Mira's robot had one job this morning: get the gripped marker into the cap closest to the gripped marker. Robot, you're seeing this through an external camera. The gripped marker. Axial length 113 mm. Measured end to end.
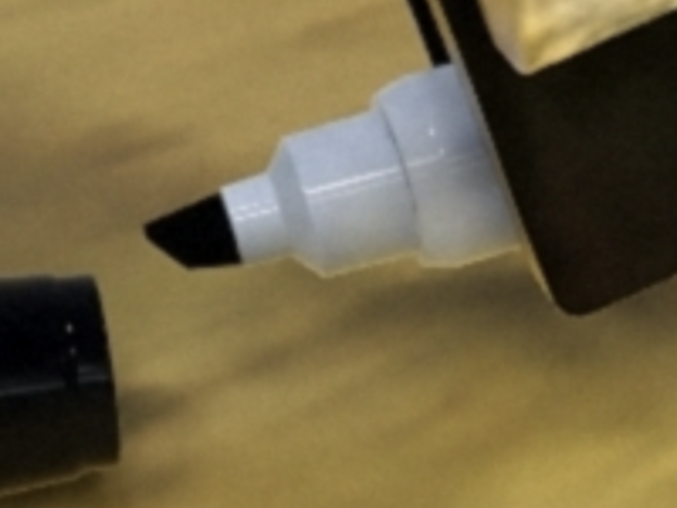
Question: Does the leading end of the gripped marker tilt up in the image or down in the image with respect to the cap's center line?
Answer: down
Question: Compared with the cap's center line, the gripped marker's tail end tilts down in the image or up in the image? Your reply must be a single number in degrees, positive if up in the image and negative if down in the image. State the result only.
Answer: +9
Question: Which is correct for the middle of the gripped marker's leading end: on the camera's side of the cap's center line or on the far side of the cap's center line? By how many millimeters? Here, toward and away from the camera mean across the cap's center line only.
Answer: Unclear from this view: probably between 6.0 mm to the camera's side and 10.0 mm to the far side. A closer look or another angle would help.
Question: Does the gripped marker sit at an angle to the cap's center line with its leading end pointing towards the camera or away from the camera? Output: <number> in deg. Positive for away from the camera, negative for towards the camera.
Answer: +7
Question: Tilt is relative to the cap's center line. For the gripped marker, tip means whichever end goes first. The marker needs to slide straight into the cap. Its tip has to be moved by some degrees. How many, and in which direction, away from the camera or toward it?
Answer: 7 degrees, toward the camera.
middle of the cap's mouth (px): (106, 369)
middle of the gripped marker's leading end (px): (147, 244)
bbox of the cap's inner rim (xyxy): [94, 286, 119, 452]
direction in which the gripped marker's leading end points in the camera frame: [-0.93, 0.29, -0.24]
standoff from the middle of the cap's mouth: 4.7 mm
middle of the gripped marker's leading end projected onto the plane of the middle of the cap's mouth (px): (86, 251)
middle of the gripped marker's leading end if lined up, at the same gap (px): (169, 360)
